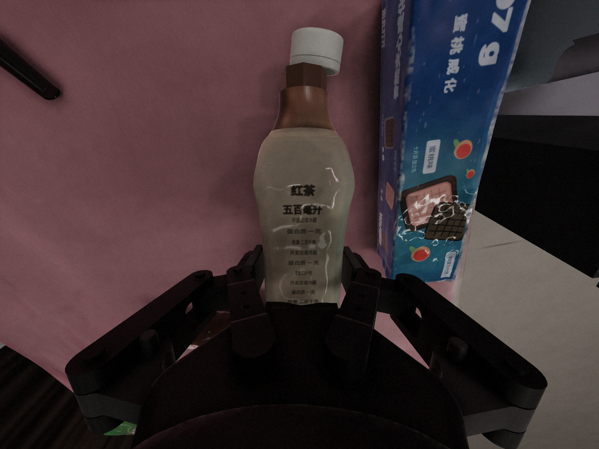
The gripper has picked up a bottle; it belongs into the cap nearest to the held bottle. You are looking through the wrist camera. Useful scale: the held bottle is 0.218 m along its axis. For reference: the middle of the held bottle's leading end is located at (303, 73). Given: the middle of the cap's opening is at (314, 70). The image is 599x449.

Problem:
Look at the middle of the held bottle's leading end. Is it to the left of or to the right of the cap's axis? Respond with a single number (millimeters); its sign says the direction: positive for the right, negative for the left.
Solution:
-5.9

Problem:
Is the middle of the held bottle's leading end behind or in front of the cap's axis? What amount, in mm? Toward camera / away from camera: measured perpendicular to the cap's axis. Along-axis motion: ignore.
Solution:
Can't tell exactly from this view: probably between 24.0 mm in front and 11.0 mm in front. A closer look or another angle would help.

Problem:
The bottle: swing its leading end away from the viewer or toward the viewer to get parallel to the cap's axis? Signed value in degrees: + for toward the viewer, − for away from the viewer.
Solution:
12.3

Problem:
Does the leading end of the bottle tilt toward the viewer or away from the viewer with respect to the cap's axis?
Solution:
Away

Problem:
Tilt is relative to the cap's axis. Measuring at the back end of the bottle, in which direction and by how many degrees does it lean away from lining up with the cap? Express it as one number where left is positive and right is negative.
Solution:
-5.9°

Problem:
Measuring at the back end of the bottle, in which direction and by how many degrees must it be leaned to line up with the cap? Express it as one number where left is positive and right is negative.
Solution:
+5.9°
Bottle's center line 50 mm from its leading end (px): (303, 166)
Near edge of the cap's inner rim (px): (315, 65)
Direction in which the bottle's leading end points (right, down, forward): [0.00, -0.96, -0.28]
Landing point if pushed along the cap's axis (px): (304, 63)
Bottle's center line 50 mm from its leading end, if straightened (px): (295, 164)
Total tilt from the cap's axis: 13.6°
